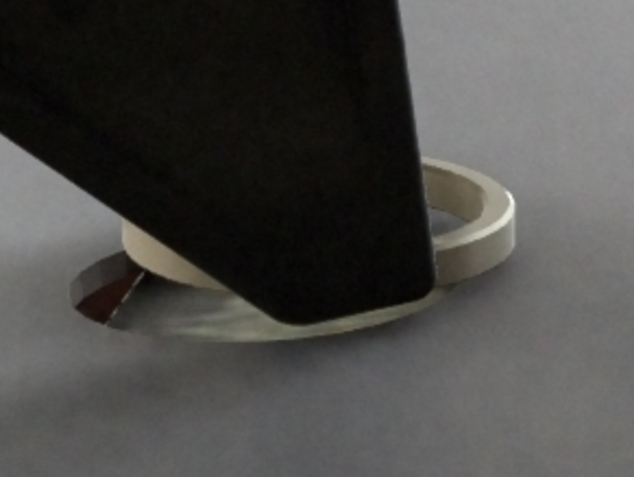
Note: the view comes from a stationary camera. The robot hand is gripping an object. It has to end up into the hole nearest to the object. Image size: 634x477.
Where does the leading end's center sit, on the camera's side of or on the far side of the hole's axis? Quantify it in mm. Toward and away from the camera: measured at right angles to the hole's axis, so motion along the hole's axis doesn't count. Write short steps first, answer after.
Leading end at x=318, y=242, hole at x=265, y=281
Gap along the axis ≈ 1.6 mm
Pushed straight in, it lands at x=320, y=262
Its miss has a component of 15.5 px away from the camera
Scale that way ≈ 3.77 px/mm
Offset = 15.5 / 3.77 = 4.1 mm
=> 4.1 mm to the far side
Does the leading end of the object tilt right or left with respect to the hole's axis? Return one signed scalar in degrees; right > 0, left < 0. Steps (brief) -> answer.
Leading end at x=318, y=242
10 mm back along its center line: x=318, y=118
If it were straight, that would be at x=311, y=118
The difference has a component of 7.3 px right
At about 12.95 px/mm, that's 7.3 / 12.95 = 0.6 mm
Its top leans asin(0.6 / 10) = 3° that way, so its leading end points left
=> -3
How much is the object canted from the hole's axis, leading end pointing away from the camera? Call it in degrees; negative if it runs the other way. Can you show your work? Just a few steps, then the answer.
If it were straight, the object would be seen about 73° from end-on
It's seen about 73° from end-on
Its top leans 73 - 73 = 0°
=> 0
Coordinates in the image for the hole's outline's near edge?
x=268, y=341
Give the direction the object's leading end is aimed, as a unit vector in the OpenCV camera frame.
[0.01, 0.97, 0.25]
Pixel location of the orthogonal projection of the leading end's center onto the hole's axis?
x=263, y=261
